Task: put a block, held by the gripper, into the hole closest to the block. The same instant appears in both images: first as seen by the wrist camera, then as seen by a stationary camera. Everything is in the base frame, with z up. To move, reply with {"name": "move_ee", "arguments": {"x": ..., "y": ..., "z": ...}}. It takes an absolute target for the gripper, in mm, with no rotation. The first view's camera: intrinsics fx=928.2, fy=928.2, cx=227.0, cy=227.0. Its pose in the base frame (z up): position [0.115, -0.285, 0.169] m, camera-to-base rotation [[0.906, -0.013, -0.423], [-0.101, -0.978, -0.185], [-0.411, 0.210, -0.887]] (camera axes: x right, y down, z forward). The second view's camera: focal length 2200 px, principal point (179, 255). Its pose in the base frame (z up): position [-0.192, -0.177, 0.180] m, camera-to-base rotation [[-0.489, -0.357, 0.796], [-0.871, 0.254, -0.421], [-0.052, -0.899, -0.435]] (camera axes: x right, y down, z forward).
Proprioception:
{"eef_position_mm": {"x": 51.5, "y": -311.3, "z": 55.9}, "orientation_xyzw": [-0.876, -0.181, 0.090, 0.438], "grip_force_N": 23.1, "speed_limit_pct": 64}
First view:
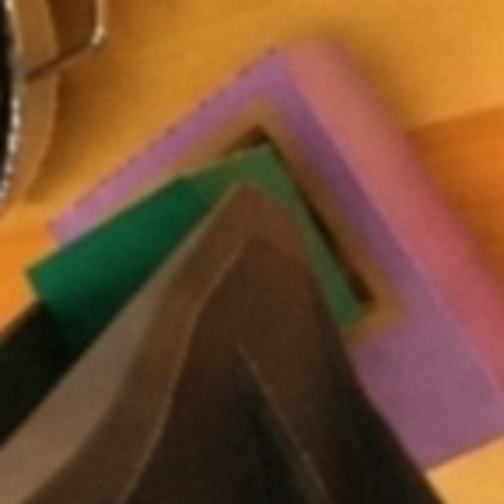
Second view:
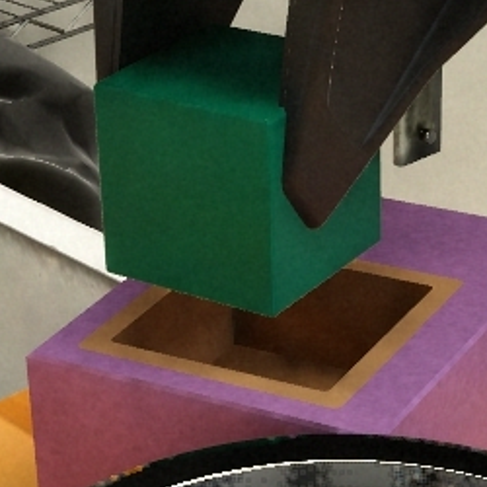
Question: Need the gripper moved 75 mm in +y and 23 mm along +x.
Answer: {"name": "move_ee", "arguments": {"x": 74.5, "y": -236.3, "z": 55.9}}

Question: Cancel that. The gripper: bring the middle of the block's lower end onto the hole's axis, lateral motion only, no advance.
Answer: {"name": "move_ee", "arguments": {"x": 47.6, "y": -313.6, "z": 55.9}}
